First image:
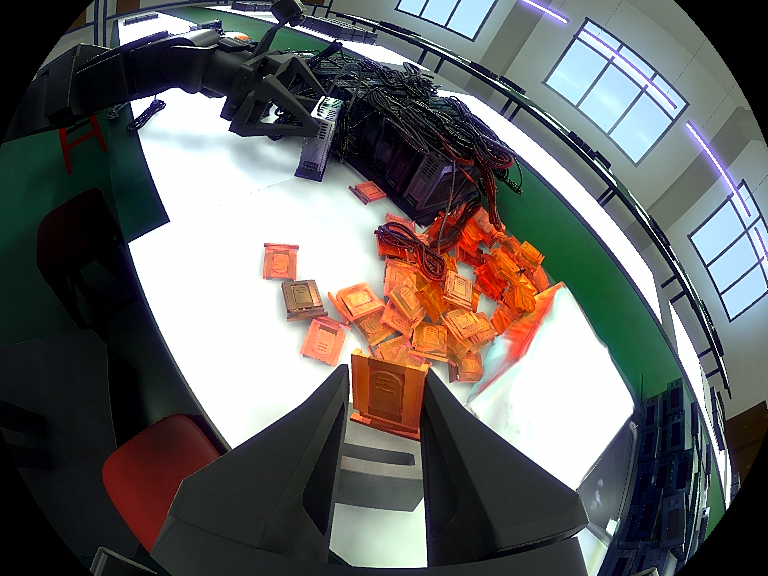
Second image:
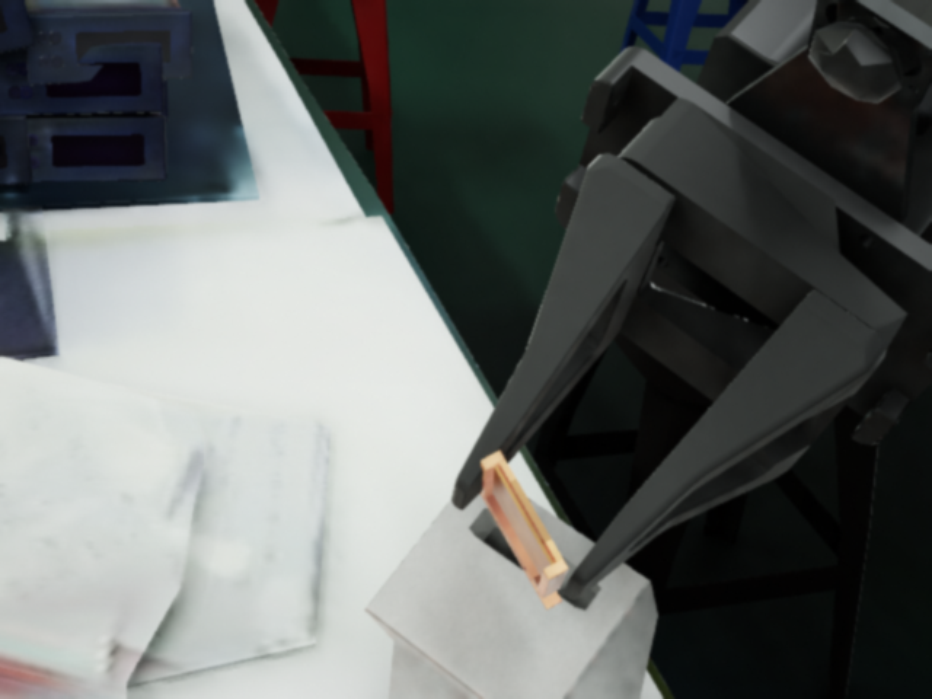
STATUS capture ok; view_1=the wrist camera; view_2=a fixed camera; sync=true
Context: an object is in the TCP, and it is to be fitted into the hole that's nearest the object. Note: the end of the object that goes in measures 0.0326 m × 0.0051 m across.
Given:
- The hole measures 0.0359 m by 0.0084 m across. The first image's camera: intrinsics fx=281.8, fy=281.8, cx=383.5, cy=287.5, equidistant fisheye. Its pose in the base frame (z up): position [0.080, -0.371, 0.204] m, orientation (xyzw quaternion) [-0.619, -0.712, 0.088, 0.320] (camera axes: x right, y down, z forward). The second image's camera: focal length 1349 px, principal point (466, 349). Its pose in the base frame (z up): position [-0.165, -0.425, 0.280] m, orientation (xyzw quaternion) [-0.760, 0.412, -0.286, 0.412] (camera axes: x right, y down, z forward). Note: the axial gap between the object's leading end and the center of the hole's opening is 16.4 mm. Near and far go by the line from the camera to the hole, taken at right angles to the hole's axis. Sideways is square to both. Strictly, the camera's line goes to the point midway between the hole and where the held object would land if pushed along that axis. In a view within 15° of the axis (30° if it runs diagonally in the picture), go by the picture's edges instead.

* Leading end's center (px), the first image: (385, 428)
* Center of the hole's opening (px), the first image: (377, 455)
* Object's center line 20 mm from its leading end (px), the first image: (387, 393)
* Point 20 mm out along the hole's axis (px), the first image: (388, 426)
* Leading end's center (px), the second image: (518, 544)
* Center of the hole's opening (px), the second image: (534, 557)
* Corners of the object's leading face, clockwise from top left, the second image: (476, 488), (491, 480), (562, 601), (546, 610)
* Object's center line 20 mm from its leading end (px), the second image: (521, 528)
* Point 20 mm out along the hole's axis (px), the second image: (522, 531)
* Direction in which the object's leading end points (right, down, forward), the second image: [0.00, 0.31, 0.95]
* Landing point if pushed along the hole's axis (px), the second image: (528, 564)
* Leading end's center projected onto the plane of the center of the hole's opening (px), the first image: (377, 451)

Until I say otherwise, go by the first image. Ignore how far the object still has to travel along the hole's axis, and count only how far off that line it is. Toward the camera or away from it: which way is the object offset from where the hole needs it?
Away

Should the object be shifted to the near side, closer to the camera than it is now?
Yes

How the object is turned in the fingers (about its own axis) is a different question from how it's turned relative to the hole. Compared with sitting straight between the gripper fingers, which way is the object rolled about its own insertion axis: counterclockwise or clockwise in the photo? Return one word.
clockwise

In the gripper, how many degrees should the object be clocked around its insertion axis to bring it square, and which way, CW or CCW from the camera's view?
22° CCW

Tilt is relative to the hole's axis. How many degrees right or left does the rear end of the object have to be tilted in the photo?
12° right.

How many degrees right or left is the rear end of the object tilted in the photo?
12° left.

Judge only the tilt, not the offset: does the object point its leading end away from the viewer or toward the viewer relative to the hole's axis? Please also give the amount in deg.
4 degrees away

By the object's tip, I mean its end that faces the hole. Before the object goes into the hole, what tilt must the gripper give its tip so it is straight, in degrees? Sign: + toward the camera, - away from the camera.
+4°

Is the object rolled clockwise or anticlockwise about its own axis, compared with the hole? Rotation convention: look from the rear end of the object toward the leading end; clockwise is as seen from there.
Clockwise

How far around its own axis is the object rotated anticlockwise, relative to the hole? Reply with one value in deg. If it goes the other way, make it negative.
-23

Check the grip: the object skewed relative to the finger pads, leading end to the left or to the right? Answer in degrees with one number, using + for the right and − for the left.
0

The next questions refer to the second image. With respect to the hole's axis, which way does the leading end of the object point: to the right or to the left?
Left

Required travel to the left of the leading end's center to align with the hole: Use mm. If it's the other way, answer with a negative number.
-2.0

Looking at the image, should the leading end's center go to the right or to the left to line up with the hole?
Right
